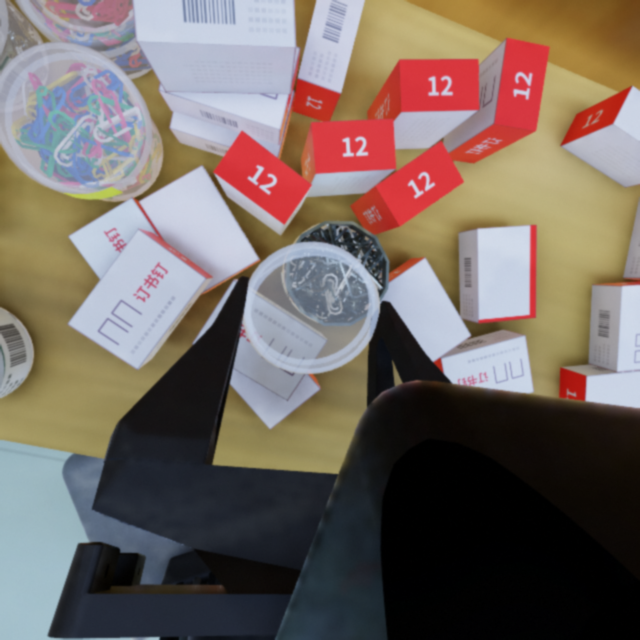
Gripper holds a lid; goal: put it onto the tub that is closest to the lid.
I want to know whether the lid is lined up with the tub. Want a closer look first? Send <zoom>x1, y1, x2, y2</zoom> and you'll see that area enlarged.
<zoom>140, 150, 450, 460</zoom>
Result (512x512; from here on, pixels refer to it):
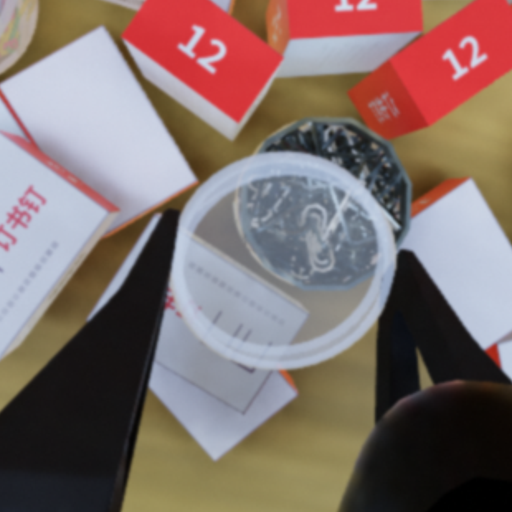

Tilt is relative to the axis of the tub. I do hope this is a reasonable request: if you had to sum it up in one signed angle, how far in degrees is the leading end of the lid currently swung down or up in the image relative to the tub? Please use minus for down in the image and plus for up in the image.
+16°

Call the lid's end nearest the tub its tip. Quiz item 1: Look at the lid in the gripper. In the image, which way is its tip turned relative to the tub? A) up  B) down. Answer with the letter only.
A

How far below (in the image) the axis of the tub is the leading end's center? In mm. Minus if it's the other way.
13.7

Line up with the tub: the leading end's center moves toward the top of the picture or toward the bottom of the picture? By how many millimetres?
up, 13.7 mm

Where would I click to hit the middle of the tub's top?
(328, 205)

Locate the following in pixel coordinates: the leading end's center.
(281, 260)

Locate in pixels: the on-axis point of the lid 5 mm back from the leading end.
(284, 268)

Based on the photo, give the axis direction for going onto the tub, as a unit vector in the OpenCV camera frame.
[-0.13, -0.13, 0.98]

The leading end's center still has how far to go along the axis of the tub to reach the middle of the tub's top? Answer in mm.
Unclear when looking along the axis: roughly 13 to 32 mm. A look from the side would help.

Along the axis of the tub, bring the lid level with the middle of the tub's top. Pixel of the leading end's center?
(275, 254)
